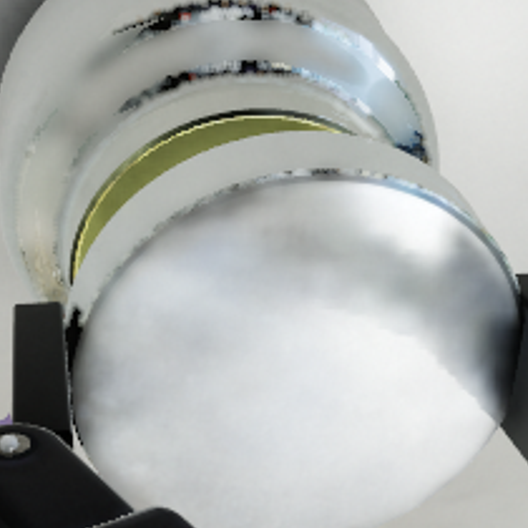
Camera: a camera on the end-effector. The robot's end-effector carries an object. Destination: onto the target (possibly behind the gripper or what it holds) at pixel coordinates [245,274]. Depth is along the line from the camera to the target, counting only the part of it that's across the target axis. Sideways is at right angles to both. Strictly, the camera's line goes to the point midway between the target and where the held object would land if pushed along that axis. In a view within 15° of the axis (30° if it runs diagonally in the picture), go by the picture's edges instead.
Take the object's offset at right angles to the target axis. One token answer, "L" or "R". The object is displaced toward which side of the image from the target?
R
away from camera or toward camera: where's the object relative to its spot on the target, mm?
toward camera, 2.3 mm
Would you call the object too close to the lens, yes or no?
Yes
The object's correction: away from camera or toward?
Away from the camera.
